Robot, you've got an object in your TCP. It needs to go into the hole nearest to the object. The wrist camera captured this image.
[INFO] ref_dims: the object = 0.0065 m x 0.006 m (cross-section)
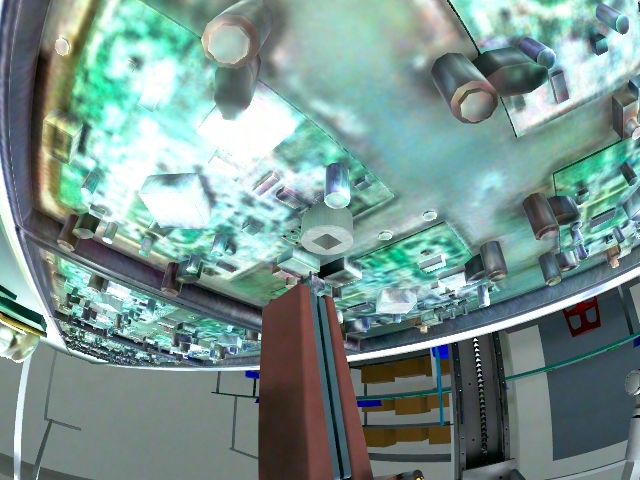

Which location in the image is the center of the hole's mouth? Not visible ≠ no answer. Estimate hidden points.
(327, 241)
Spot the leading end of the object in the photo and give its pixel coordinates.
(312, 277)
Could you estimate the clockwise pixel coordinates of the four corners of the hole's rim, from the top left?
(311, 241), (326, 233), (342, 242), (327, 249)
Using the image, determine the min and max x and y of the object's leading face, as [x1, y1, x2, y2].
[300, 270, 324, 282]
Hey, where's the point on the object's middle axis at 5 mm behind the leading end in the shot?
(312, 289)
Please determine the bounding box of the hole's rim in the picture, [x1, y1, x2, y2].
[311, 233, 342, 249]
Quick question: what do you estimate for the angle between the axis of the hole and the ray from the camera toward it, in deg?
57.9
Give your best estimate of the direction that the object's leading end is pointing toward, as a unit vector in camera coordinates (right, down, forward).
[-0.02, -0.80, 0.61]
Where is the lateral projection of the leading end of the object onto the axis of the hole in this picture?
(326, 258)
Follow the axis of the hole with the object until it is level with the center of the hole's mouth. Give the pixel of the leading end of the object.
(313, 262)
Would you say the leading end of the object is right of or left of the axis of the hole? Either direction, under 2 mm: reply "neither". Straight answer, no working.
left
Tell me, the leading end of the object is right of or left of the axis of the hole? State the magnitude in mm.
4.6 mm left
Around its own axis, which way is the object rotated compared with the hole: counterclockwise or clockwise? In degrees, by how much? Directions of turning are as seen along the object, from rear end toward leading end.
0.8 degrees counterclockwise
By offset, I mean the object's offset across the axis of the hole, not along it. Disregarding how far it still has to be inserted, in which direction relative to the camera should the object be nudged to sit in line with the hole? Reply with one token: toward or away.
toward
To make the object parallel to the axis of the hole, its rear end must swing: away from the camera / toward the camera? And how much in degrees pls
4.8 degrees away
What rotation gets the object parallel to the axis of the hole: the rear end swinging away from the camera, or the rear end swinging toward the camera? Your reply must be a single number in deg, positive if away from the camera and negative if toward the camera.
4.8
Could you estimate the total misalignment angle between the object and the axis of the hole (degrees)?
5.2
